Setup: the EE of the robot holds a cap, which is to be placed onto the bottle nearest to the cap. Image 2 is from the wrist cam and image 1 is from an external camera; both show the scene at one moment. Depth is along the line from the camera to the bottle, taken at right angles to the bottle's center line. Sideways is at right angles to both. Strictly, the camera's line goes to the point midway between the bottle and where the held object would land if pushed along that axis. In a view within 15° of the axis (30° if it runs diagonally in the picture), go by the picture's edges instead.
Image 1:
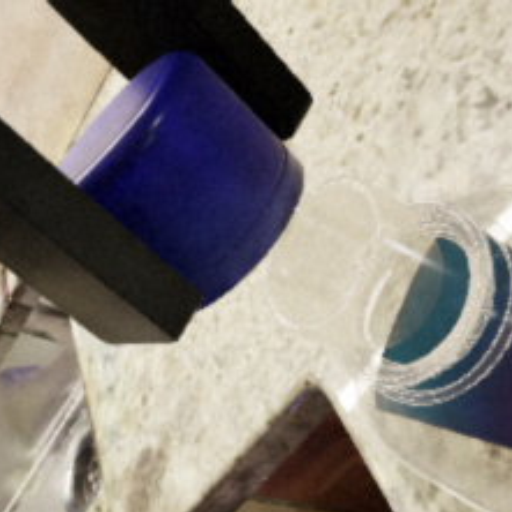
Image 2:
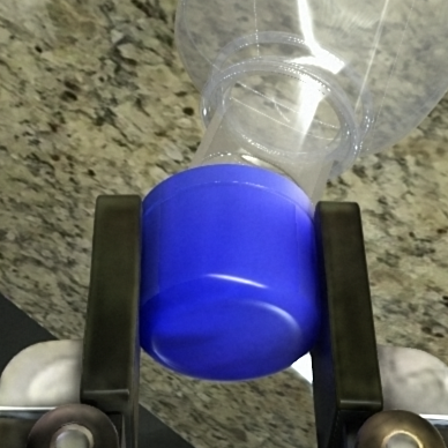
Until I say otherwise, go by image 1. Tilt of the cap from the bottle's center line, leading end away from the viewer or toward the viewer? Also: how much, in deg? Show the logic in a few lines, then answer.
If it were straight, the cap would be seen about 59° from end-on
It's seen about 68° from end-on
Its rear end leans 68 - 59 = 9° away from the viewer, so its leading end points toward the viewer
Final answer: 9° toward
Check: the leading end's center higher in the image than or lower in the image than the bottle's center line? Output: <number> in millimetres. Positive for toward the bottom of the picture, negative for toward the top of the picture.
3.3
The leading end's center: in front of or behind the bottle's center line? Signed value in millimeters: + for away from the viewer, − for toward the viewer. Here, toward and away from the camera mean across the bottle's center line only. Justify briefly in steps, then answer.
Image 1: leading end at [225, 236], bottle at [319, 254]
Image 2: leading end at [225, 222], bottle at [249, 196]
Let g be the gap along the axis, d the offset away from image 1's camera, and s the offset downward in image 1
s ≈ 3.3 mm
In image 1 it looks 13.7 mm out along the axis: 0.78 g + 0.62 d - 0.01 s = 13.7
In image 2 it looks 5.7 mm out along the axis: 0.78 g - 0.61 d - 0.12 s = 5.7
Solving: g = 12.7 mm, d = 6.2 mm
Final answer: 6.2
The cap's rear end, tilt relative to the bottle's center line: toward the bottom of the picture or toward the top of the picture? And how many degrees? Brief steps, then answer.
Leading end at [225, 236]
20 mm back along its center line: [124, 143]
If it were straight, that would be at [106, 183]
The difference has a component of 44.4 px toward the top of the picture
At about 7.53 px/mm, that's 44.4 / 7.53 = 5.9 mm
Its rear end leans asin(5.9 / 20) = 17° that way, so its leading end points toward the bottom of the picture
Final answer: 17° up
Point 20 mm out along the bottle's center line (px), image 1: [213, 205]
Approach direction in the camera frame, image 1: [0.78, 0.27, 0.56]
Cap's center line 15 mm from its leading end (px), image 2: [226, 295]
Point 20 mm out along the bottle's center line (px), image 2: [214, 280]
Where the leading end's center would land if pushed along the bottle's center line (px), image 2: [247, 170]
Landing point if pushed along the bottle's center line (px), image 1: [288, 263]
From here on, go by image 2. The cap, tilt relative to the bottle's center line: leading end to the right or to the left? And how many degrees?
18° left
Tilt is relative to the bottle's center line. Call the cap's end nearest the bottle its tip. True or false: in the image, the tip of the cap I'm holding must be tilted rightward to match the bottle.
True
